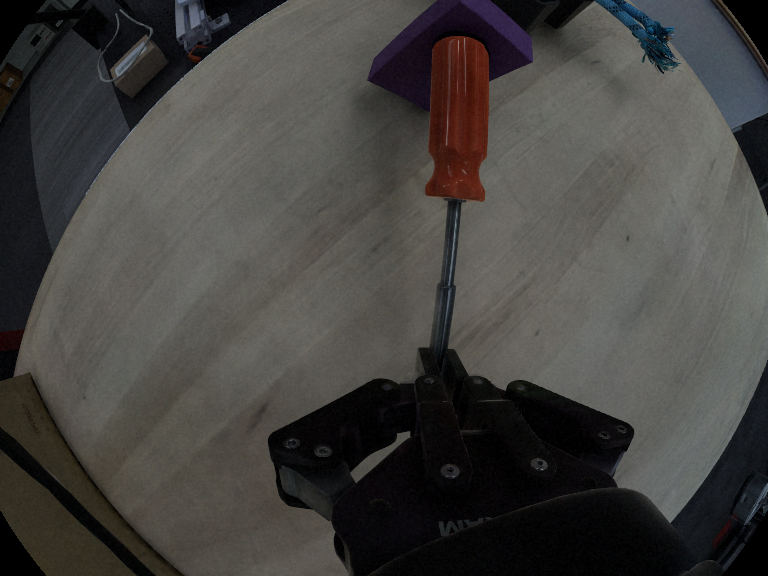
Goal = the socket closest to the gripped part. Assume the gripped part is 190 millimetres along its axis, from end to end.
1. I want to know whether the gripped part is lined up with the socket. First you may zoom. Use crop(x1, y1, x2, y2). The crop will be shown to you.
crop(350, 0, 680, 330)
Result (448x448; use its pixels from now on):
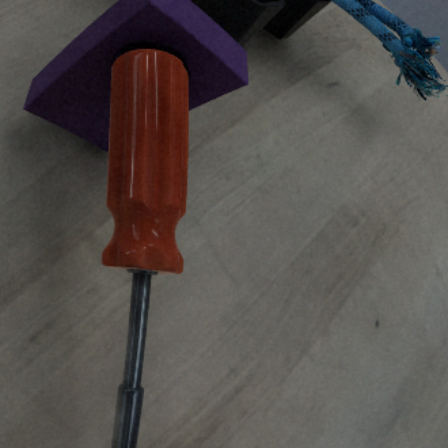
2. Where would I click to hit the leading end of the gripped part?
(150, 62)
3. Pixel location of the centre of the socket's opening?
(150, 69)
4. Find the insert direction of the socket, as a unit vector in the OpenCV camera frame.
[0.20, -0.98, 0.00]
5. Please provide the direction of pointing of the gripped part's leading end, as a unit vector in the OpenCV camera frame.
[0.06, -0.96, -0.26]
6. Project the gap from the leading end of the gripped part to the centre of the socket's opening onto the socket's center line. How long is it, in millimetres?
4.2 mm
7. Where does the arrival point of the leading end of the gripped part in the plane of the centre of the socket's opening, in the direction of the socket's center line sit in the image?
(150, 56)
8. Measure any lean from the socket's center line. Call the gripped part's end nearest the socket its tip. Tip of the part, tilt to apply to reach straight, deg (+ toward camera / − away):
-16°
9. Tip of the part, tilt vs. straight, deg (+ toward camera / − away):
16°
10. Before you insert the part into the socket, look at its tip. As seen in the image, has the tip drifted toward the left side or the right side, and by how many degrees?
The left side, 6 degrees
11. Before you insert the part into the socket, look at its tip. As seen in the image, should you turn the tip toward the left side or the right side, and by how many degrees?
The right side, 6 degrees
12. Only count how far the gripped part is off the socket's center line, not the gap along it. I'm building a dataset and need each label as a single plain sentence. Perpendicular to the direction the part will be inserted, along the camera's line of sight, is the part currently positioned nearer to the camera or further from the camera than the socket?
It is positioned nearer to the camera.
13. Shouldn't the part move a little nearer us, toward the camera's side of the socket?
No
